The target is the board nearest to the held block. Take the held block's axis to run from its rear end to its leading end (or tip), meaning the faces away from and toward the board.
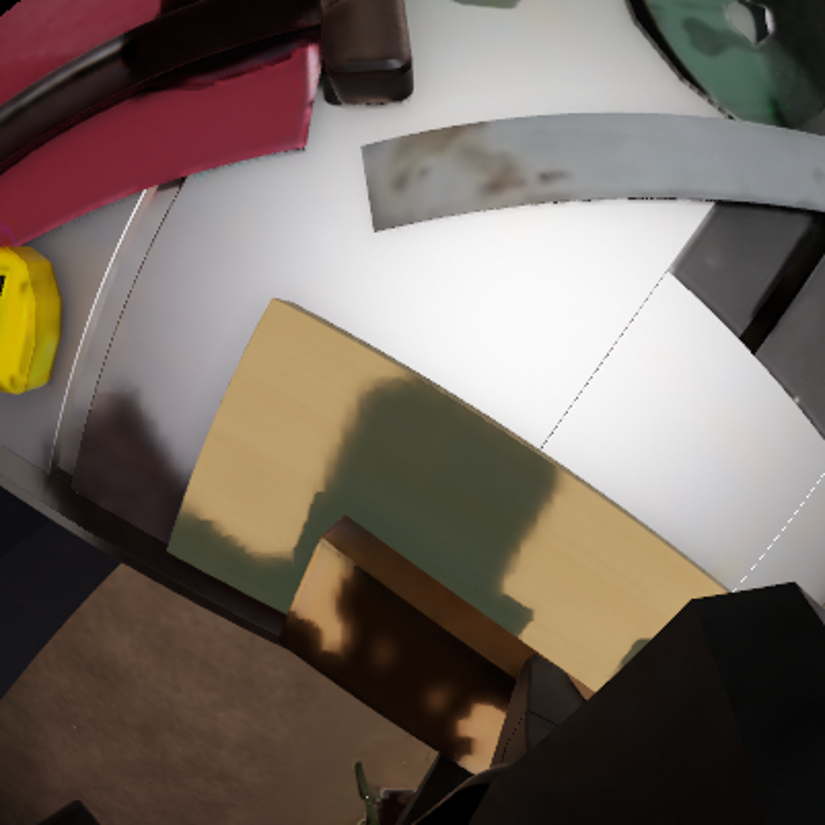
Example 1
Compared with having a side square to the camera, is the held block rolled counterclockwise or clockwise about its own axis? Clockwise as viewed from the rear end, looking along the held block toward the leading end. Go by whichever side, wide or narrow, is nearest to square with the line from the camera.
clockwise

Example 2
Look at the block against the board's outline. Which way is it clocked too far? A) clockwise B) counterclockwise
B

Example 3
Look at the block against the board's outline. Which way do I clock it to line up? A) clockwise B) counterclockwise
A

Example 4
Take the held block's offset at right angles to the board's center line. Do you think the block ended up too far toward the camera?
Yes

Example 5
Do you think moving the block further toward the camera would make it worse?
Yes

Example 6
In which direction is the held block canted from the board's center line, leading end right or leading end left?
right

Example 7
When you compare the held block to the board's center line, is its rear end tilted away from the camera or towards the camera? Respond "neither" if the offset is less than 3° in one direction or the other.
towards

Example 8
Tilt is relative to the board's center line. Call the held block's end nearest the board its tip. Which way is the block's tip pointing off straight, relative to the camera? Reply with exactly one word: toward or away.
away

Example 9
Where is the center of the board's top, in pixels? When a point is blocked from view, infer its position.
[512, 598]

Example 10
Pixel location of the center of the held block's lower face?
[444, 650]

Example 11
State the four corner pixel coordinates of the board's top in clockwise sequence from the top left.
[271, 295], [774, 626], [638, 762], [164, 551]

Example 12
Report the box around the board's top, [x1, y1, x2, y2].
[164, 295, 774, 762]

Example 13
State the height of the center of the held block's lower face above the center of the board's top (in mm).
33.7

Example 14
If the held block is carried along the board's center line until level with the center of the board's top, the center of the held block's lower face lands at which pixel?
[440, 592]

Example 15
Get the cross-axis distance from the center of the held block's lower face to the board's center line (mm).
26.7
